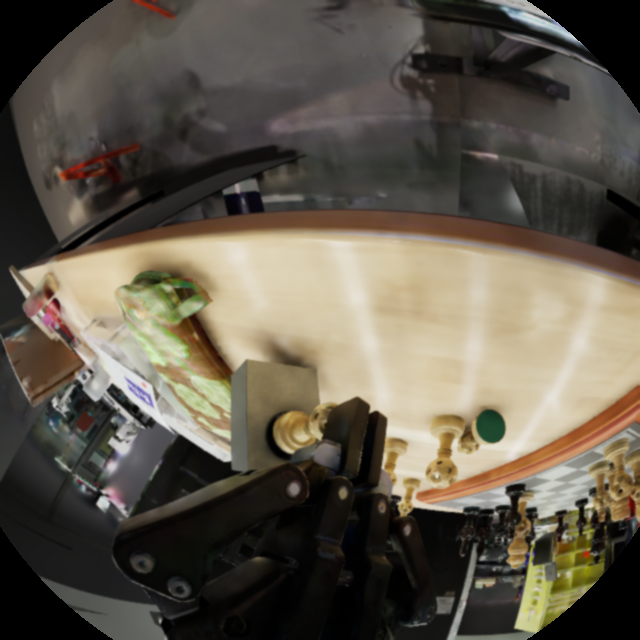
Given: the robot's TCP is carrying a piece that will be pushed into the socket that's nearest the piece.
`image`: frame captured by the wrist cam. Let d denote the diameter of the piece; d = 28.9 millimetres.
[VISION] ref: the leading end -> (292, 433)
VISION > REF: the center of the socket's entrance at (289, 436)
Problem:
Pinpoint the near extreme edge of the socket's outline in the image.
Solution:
(267, 441)
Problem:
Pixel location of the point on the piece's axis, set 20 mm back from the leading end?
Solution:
(308, 428)
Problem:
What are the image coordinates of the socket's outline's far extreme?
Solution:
(309, 431)
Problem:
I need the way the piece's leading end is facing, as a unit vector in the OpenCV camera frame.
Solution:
[-0.56, 0.47, 0.68]
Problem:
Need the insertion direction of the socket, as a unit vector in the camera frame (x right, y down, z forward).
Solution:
[-0.54, 0.46, 0.70]
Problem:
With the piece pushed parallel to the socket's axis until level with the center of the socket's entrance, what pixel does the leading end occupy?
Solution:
(291, 433)
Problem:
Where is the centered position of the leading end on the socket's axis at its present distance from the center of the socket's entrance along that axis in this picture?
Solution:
(291, 436)
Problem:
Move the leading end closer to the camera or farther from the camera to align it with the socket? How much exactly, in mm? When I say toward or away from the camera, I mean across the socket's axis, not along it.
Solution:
1.7 mm closer
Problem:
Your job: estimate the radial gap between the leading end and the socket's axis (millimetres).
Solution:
2.4
